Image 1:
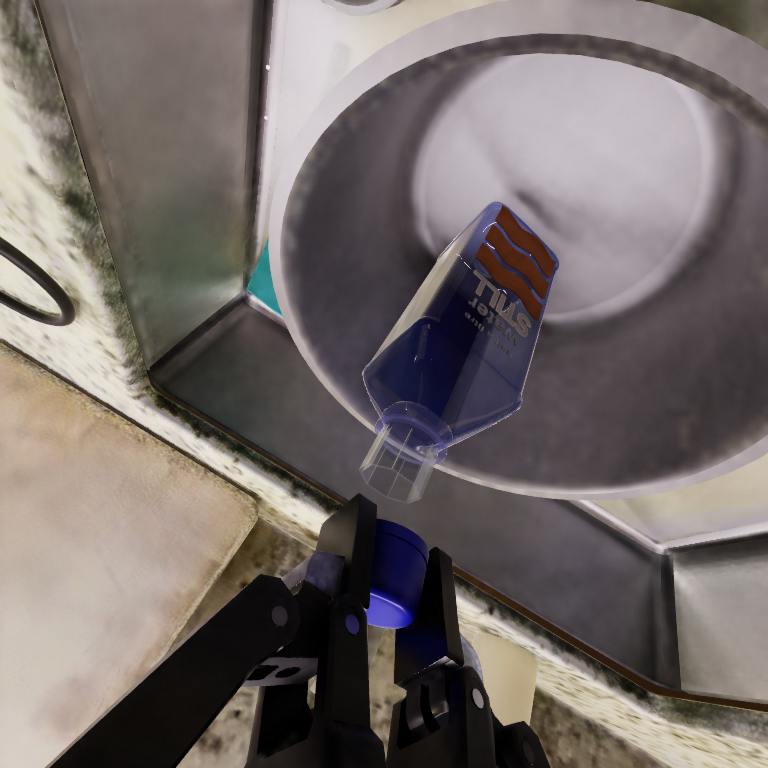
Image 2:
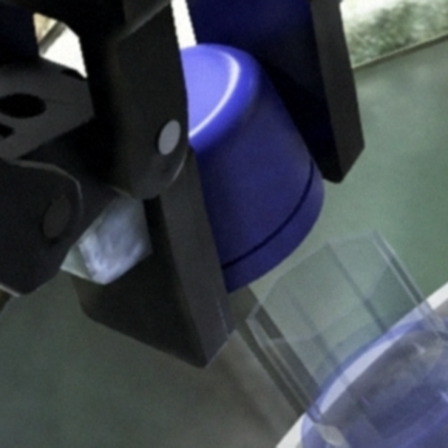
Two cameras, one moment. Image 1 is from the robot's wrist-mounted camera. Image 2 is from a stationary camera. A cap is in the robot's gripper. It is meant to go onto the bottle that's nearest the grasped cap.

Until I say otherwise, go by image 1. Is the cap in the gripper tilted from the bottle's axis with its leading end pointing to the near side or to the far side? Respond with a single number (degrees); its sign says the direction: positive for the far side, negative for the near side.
+10
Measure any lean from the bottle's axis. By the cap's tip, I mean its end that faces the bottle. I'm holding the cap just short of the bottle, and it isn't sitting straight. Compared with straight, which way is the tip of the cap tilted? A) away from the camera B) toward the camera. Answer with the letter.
A
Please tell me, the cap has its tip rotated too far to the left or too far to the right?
Too far to the left.
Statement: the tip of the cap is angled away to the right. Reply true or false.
false
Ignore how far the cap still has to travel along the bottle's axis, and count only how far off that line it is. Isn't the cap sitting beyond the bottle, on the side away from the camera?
Yes
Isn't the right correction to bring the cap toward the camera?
Yes
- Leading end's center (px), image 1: x=385, y=543
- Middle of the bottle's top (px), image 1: x=389, y=484
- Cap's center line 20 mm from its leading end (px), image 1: x=369, y=601
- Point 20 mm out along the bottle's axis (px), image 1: x=366, y=531
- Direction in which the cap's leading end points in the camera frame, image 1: [0.25, -0.62, 0.74]
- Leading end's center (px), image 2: x=222, y=223
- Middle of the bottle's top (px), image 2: x=319, y=286
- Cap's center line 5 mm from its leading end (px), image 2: x=208, y=198
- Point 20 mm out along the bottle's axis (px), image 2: x=249, y=185
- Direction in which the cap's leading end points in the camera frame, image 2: [0.39, 0.79, 0.47]
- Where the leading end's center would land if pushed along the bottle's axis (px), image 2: x=293, y=325
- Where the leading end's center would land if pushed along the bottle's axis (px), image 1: x=406, y=496
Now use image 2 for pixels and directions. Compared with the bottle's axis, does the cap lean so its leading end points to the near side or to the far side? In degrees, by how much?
Far side, 11°
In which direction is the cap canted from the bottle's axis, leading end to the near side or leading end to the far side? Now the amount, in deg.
Far side, 11°
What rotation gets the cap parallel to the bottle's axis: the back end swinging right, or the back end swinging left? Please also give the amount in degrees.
Left, 5°
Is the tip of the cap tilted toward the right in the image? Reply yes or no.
no
